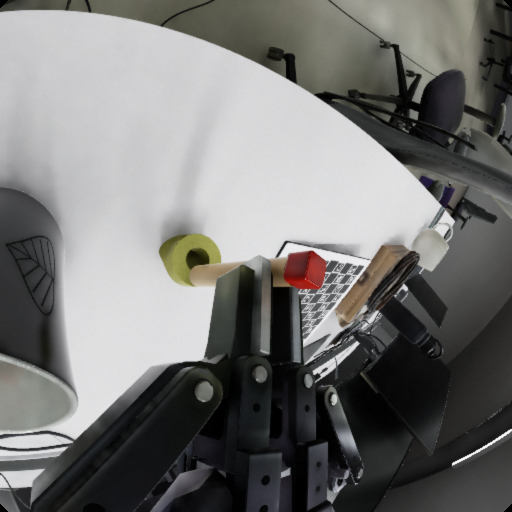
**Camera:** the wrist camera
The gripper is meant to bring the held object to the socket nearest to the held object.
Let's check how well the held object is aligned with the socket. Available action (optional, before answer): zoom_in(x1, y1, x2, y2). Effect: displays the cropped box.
zoom_in(150, 230, 250, 330)
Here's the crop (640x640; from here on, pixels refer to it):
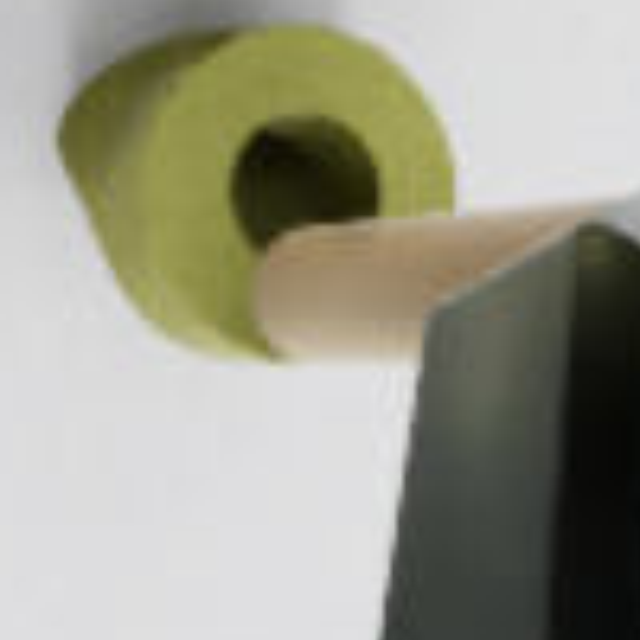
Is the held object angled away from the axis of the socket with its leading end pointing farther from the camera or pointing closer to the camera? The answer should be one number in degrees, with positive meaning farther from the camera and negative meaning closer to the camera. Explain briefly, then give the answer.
If it were straight, the held object would be seen about 22° from end-on
It's seen about 27° from end-on
Its tail end leans 27 - 22 = 5° farther from the camera, so its leading end points closer to the camera
So: -5
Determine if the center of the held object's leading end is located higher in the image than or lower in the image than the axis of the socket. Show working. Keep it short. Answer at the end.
Leading end at [314, 295], socket at [307, 191]
Gap along the axis ≈ 8.4 mm
Pushed straight in, it lands at [283, 298]
Its miss has a component of 100.8 px down in the image
Scale that way ≈ 10.11 px/mm
Offset = 100.8 / 10.11 = 10.0 mm
So: lower
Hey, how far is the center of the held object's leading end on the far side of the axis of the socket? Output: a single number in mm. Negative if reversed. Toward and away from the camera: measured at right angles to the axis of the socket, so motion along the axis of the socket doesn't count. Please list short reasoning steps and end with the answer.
Leading end at [314, 295], socket at [307, 191]
Gap along the axis ≈ 8.4 mm
Pushed straight in, it lands at [283, 298]
Its miss has a component of 41.4 px closer to the camera
Scale that way ≈ 9.32 px/mm
Offset = 41.4 / 9.32 = 4.4 mm
So: -4.4
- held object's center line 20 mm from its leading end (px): [423, 290]
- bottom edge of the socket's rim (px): [320, 272]
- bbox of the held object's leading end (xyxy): [252, 226, 374, 364]
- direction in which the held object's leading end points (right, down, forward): [-0.65, 0.09, 0.76]
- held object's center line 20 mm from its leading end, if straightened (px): [403, 288]
